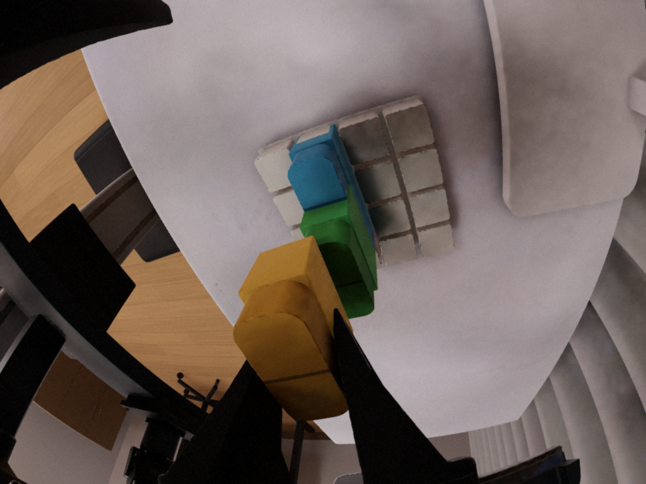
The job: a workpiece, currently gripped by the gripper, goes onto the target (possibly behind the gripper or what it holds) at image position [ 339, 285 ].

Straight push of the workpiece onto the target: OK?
Not yet. Tilt the workpiece's rear end 14.3° to the far side, pivoting on its leading end. Shift the workpiece 16.0 mm right and 1.3 mm to the far side. Then guide it straight on.

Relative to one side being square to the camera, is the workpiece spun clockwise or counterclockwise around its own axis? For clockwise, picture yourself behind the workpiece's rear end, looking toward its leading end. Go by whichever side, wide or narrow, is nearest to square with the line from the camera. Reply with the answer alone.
counterclockwise
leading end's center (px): [308, 295]
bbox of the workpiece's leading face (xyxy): [258, 234, 353, 343]
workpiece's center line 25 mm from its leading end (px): [303, 324]
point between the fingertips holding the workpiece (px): [301, 318]
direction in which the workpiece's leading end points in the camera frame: [0.05, -0.38, 0.92]
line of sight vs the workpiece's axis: 33.3°
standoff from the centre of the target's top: 10.8 mm
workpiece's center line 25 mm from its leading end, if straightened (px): [302, 333]
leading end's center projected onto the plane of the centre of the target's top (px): [311, 280]
